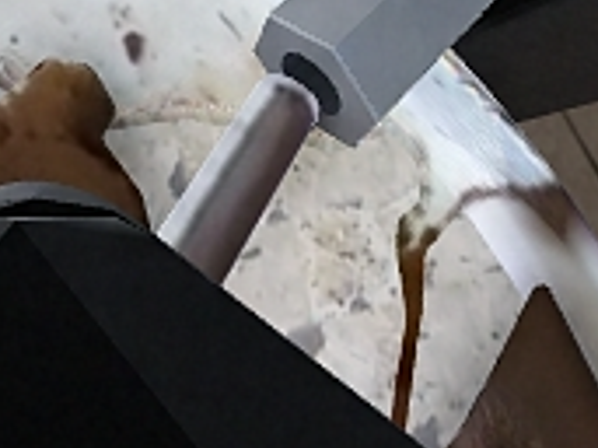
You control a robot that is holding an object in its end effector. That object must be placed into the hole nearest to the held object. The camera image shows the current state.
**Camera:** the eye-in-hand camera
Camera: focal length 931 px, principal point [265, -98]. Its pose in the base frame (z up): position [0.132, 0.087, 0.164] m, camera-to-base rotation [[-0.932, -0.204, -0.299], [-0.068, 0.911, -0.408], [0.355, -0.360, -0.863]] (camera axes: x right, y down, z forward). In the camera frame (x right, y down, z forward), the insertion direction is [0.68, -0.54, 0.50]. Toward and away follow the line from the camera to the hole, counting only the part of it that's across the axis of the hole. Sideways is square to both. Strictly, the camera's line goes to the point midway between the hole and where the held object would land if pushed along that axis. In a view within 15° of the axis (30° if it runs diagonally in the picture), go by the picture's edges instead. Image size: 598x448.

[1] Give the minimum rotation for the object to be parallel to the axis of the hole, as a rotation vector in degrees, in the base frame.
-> [-1, 1, -13]

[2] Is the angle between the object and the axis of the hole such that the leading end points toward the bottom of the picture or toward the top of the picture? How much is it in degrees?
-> 13° up

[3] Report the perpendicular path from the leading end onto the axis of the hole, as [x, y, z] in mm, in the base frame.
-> [-0.3, 0.3, 2.8]

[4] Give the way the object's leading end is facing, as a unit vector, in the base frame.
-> [-0.49, -0.87, -0.02]
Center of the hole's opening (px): [310, 84]
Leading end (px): [292, 93]
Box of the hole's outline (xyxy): [281, 52, 341, 115]
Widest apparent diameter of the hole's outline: 81 px
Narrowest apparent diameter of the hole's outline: 34 px
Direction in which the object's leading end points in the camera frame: [0.51, -0.69, 0.52]
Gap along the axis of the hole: 1.5 mm
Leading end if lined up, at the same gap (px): [302, 91]
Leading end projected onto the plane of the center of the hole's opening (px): [300, 85]
